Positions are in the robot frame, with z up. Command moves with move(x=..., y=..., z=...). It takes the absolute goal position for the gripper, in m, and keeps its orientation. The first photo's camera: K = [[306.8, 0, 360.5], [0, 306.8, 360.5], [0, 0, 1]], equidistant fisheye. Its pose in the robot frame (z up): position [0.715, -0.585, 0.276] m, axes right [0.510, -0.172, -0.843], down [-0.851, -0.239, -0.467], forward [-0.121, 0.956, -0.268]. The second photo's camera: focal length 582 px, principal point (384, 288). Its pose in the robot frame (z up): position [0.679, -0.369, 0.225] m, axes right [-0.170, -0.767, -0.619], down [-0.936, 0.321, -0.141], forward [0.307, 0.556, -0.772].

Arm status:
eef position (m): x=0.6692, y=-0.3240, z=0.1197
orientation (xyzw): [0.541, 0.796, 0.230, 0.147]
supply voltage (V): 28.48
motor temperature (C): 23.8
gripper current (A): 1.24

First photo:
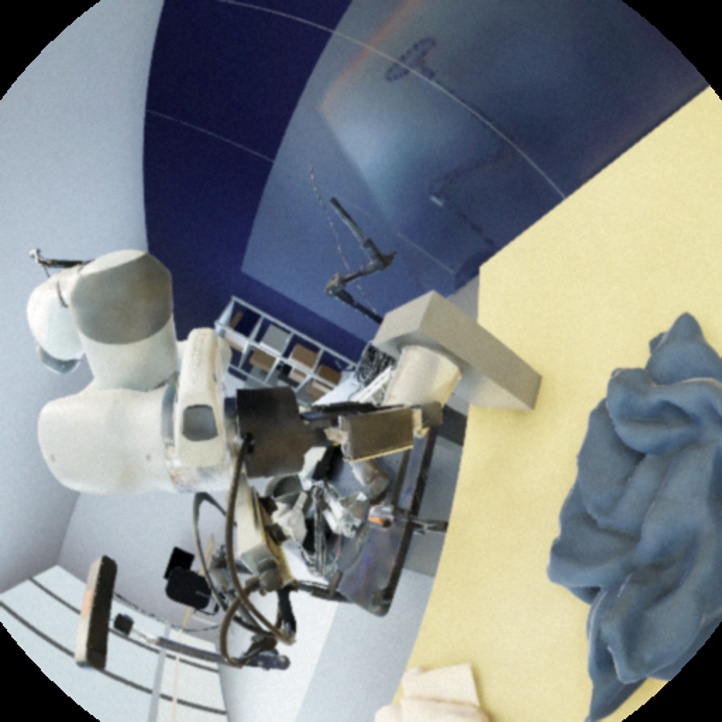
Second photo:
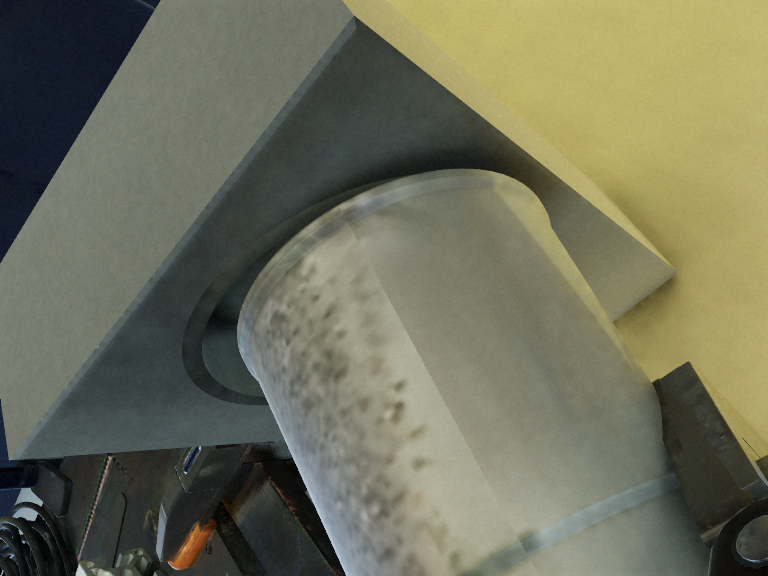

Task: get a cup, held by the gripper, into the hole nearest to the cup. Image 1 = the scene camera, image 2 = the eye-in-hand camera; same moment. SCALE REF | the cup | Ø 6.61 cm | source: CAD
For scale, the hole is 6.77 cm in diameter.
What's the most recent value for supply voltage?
28.48 V
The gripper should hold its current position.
move(x=0.6692, y=-0.3240, z=0.1197)
